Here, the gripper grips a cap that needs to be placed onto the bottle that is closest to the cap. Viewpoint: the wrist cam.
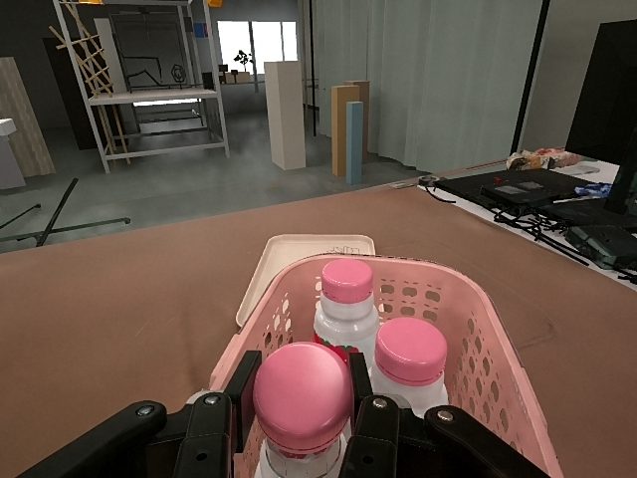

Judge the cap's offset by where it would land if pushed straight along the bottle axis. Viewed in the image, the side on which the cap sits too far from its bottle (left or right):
Right
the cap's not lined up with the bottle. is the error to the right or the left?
to the right
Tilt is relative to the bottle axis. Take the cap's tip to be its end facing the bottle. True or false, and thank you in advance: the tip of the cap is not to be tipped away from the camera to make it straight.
True
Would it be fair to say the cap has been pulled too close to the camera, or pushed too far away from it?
pulled
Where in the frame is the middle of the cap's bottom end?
(303, 401)
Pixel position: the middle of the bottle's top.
(301, 424)
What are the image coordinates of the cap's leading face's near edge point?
(307, 453)
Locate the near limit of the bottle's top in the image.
(304, 462)
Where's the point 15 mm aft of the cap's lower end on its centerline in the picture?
(302, 384)
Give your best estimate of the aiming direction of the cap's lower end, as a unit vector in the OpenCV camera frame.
[0.01, 0.76, 0.65]
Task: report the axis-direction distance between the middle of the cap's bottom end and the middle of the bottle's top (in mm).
16.5 mm
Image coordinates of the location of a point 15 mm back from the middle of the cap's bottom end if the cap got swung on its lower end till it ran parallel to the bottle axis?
(301, 376)
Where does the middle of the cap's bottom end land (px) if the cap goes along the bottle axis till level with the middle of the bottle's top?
(305, 427)
